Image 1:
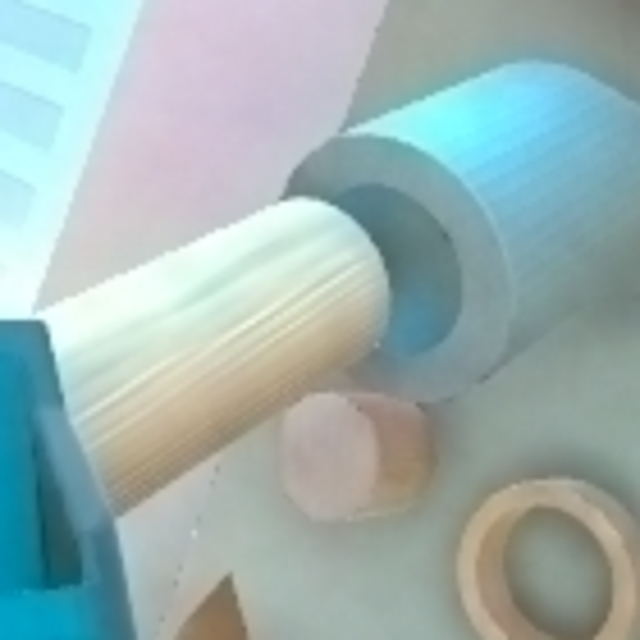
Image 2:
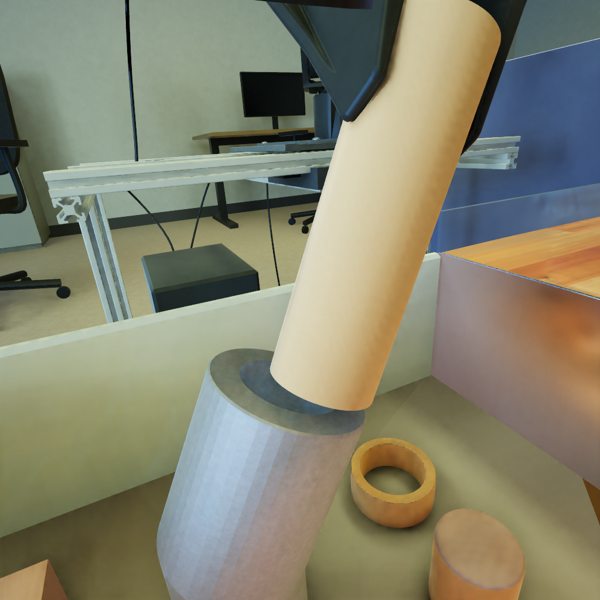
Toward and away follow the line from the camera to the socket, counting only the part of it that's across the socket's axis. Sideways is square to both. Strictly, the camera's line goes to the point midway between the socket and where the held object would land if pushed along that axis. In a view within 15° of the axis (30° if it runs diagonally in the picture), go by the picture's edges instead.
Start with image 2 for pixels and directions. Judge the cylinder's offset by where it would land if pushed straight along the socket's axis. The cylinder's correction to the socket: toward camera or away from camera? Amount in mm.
Away from camera, 5.3 mm.
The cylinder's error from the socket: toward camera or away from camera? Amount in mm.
Toward camera, 5.3 mm.
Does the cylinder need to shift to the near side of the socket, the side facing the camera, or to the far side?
far
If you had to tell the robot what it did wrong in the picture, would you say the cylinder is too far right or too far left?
I'd say it's too far right.
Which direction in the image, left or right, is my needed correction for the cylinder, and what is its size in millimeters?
Left, 8.3 mm
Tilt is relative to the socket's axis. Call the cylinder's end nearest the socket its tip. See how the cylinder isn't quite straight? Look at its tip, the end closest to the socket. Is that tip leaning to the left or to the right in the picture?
Right
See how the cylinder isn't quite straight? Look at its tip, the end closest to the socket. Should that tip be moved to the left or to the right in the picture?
Left
